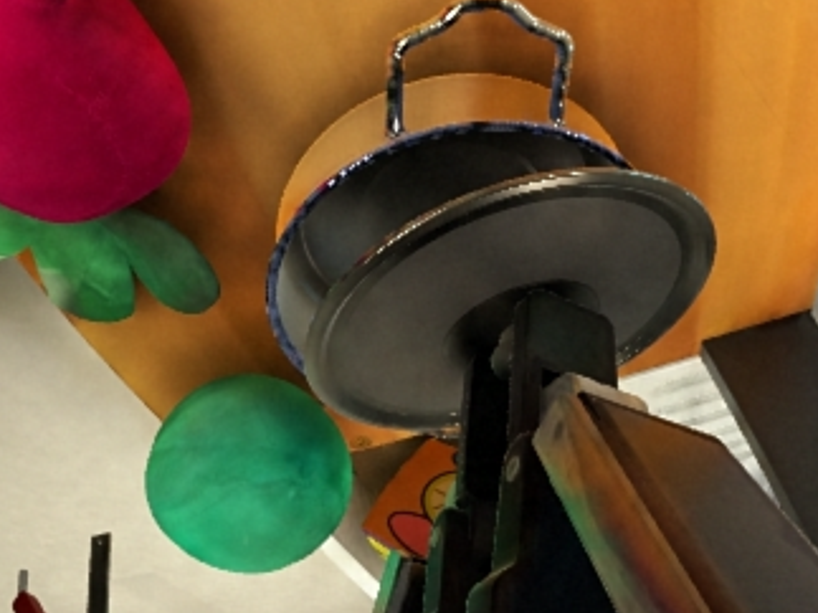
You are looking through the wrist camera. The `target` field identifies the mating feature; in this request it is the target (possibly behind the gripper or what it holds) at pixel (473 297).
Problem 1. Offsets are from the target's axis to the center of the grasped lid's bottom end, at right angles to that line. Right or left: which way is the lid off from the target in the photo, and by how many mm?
Right, 8.5 mm
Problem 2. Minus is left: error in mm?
8.5 mm
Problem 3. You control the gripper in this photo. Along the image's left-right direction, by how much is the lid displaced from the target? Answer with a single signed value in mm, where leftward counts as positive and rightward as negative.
-8.5 mm
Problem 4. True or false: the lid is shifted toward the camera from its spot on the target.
True
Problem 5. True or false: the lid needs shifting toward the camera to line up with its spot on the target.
False
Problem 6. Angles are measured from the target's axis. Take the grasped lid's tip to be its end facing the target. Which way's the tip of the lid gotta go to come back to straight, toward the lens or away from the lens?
Away
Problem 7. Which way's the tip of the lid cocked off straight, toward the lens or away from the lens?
Toward
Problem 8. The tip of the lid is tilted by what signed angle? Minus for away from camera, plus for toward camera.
+10°
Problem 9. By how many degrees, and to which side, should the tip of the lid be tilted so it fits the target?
4° to the right
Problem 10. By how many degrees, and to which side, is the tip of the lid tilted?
4° to the left
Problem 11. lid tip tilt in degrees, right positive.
-4
